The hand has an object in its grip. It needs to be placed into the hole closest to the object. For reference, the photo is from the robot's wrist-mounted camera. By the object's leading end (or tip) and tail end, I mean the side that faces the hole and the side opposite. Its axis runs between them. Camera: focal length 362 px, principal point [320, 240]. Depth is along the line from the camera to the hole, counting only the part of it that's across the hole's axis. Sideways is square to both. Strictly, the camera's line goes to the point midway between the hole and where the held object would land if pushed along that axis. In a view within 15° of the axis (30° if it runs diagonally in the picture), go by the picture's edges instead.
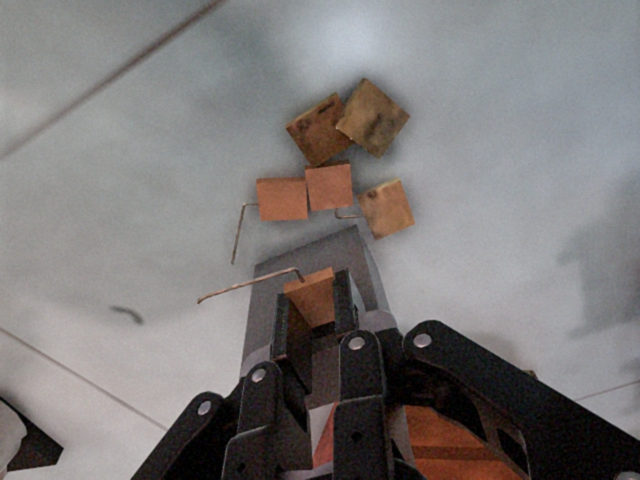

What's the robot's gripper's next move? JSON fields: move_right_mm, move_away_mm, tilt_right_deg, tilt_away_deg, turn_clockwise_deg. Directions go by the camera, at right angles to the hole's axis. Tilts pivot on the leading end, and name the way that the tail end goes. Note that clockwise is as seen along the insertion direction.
{"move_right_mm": -0.4, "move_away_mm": -1.8, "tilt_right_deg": 0, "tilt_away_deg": 3, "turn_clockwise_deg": -1}
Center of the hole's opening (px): [334, 324]
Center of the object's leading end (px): [330, 316]
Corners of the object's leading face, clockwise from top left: [308, 318], [352, 304], [354, 314], [308, 328]
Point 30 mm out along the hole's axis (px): [304, 277]
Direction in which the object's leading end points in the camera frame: [0.38, 0.71, 0.59]
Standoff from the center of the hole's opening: 3.4 mm
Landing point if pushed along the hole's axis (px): [333, 321]
